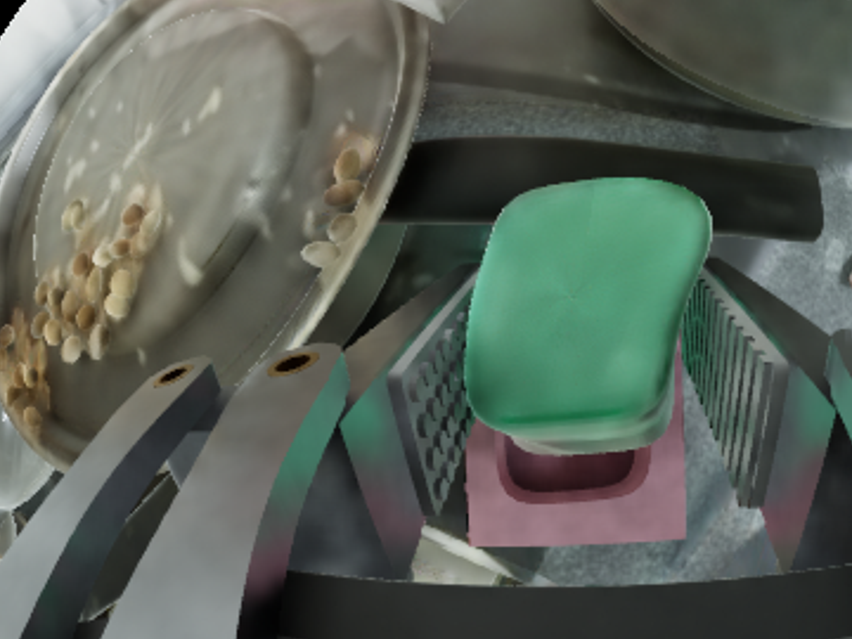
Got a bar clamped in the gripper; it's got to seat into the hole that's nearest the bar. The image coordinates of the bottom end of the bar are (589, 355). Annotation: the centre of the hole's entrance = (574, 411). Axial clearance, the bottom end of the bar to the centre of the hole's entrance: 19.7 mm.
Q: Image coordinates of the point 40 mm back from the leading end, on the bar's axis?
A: (586, 299)

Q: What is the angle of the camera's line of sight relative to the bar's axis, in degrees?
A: 13 degrees

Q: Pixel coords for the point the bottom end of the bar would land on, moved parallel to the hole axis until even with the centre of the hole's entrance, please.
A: (584, 366)

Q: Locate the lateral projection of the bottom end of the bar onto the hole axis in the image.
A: (578, 408)

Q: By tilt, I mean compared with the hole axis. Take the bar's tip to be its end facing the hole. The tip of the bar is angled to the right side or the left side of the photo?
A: It is angled to the right side.

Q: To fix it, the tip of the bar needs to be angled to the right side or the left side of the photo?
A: It needs to be angled to the left side.

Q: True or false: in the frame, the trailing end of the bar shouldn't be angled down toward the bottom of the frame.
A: False

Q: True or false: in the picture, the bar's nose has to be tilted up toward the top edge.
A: True

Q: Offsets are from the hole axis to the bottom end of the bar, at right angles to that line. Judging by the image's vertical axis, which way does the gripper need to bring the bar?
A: Down

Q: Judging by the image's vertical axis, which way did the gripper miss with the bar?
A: Up
